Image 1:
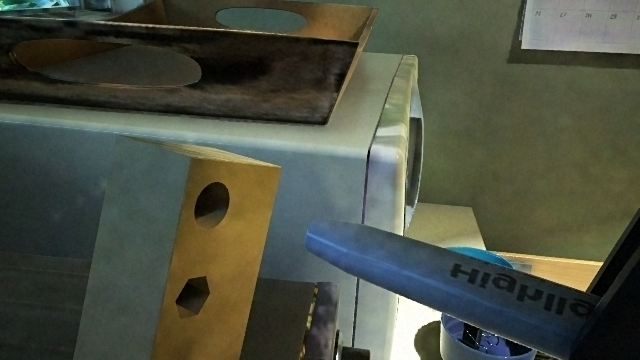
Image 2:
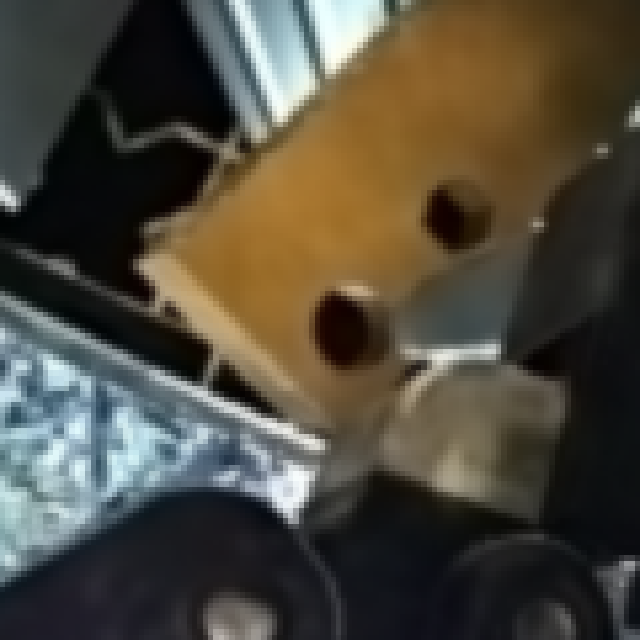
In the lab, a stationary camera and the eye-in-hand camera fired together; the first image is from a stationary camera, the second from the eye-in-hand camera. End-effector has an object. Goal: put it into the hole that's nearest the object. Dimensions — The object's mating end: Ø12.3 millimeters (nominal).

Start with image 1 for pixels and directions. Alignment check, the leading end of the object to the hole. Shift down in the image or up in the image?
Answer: Down
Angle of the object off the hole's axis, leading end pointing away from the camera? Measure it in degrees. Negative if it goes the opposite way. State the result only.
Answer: -4
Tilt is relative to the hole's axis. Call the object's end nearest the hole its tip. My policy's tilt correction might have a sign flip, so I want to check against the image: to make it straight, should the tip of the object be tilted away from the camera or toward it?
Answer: The tip should be tilted away from the camera.
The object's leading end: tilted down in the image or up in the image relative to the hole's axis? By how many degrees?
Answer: 0°
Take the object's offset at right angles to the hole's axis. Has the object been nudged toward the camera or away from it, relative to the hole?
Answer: Away from it
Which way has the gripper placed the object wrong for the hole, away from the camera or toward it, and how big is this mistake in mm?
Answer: Away from the camera, 1 mm.
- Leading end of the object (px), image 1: (313, 234)
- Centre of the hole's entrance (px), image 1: (212, 205)
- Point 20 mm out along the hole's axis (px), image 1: (268, 225)
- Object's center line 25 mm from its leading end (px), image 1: (407, 267)
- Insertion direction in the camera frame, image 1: [-0.83, -0.23, 0.50]
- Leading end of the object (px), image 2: (420, 325)
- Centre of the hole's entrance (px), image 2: (353, 328)
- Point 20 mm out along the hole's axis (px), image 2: (398, 325)
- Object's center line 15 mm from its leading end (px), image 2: (461, 314)
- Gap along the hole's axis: 0.033 m
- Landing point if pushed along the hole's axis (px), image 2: (341, 331)
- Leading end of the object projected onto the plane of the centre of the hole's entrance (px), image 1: (216, 200)
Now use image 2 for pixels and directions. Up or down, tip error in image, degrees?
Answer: Down 3°
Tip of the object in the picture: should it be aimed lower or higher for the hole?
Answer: higher
